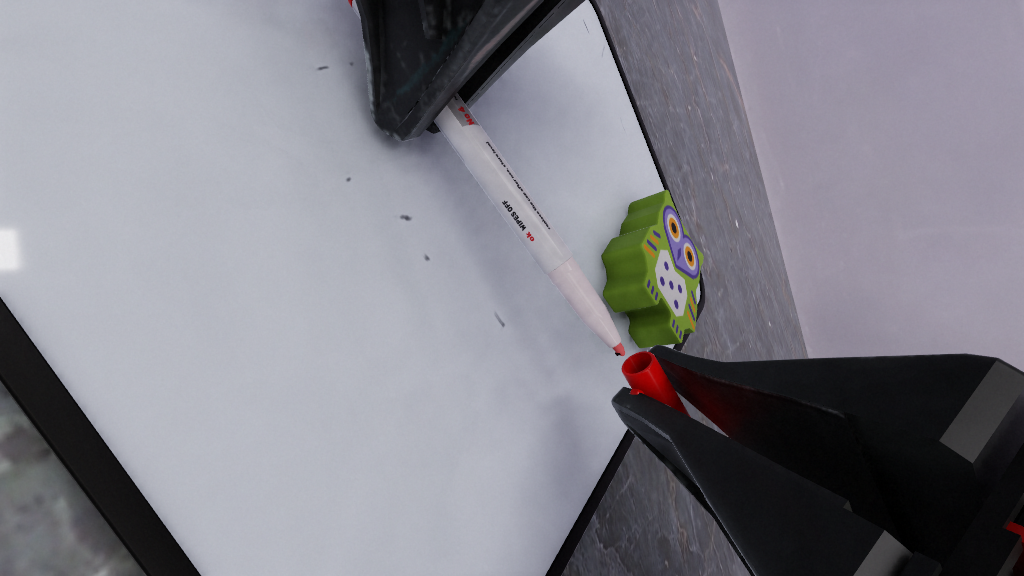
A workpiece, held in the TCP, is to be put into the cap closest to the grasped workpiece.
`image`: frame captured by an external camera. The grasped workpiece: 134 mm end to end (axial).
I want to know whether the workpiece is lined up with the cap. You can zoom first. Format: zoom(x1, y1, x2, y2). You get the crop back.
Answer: zoom(550, 260, 700, 410)
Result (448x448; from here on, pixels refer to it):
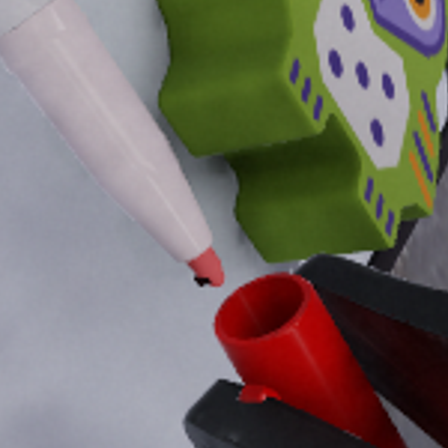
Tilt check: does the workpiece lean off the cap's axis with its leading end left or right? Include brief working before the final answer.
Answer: Leading end at (219, 285)
30 mm back along its center line: (42, 38)
If it were straight, that would be at (72, 42)
The difference has a component of 25.6 px left
At about 10.66 px/mm, that's 25.6 / 10.66 = 2.4 mm
Its tail end leans asin(2.4 / 30) = 5° that way, so its leading end points right
Answer: right
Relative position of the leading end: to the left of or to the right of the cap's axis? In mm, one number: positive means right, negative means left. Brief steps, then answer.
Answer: Leading end at (219, 285), cap at (261, 308)
Gap along the axis ≈ 3.6 mm
Pushed straight in, it lands at (235, 312)
Its miss has a component of 24.3 px left
Scale that way ≈ 10.25 px/mm
Offset = 24.3 / 10.25 = 2.4 mm
Answer: -2.4
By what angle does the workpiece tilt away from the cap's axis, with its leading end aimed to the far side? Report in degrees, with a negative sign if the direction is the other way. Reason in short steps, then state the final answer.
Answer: If it were straight, the workpiece would be seen about 58° from end-on
It's seen about 73° from end-on
Its tail end leans 73 - 58 = 15° to the far side, so its leading end points to the near side
Answer: -15
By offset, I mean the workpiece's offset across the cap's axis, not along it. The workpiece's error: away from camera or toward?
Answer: Away from the camera.
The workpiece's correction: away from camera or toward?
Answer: Toward the camera.
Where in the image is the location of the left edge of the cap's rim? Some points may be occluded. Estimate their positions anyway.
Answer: (221, 330)
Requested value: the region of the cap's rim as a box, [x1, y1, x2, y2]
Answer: [220, 277, 304, 339]
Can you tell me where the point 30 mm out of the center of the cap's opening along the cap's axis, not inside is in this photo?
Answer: (116, 65)
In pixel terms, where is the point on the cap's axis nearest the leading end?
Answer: (245, 281)
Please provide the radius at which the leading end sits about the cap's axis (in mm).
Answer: 2.8 mm
